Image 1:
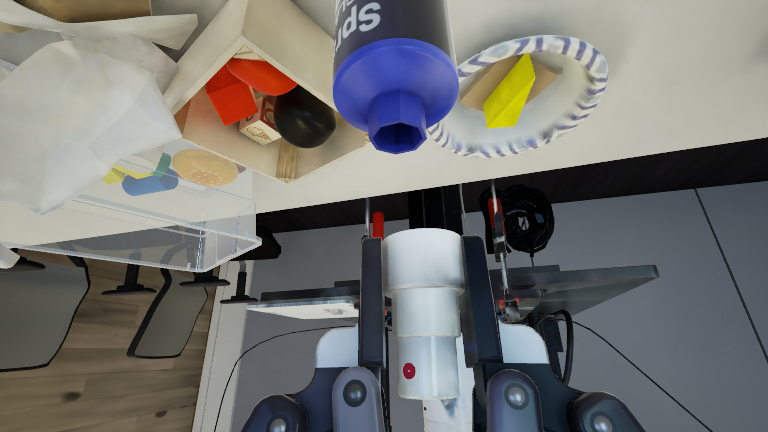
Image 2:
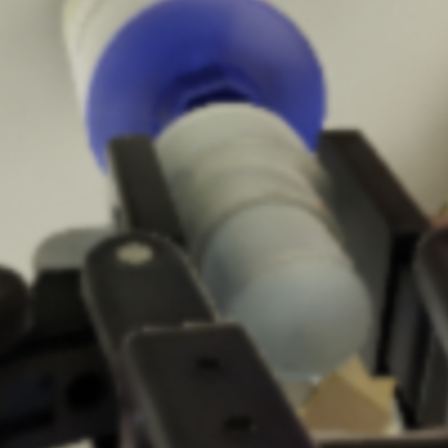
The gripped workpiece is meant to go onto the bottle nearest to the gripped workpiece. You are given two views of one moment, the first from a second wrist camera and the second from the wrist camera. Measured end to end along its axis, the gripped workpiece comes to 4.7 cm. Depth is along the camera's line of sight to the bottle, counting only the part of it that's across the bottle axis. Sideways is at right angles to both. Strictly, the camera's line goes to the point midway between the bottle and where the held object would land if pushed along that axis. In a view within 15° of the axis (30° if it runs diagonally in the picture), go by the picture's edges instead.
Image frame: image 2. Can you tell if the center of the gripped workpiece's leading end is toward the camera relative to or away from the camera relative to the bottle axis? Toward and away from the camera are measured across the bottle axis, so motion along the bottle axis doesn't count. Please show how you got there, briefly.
Image 2: leading end at (223, 186), bottle at (220, 135)
Image 1: leading end at (421, 241), bottle at (398, 138)
Let g be the gap along the axis, d the offset away from image 2's camera, and s the offset to the right in image 2
s ≈ -4.1 mm
In image 2 it looks 7.2 mm out along the axis: 0.32 g + 0.95 d + 0.03 s = 7.2
In image 1 it looks 35.0 mm out along the axis: 0.81 g - 0.51 d + 0.29 s = 35.0
Solving: g = 40.9 mm, d = -6.1 mm
So: Toward
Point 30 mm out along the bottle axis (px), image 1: (401, 210)
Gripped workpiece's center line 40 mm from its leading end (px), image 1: (429, 370)
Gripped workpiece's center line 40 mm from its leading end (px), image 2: (281, 292)
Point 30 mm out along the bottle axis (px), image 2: (251, 183)
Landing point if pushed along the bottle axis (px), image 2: (186, 120)
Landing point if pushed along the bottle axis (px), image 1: (414, 143)
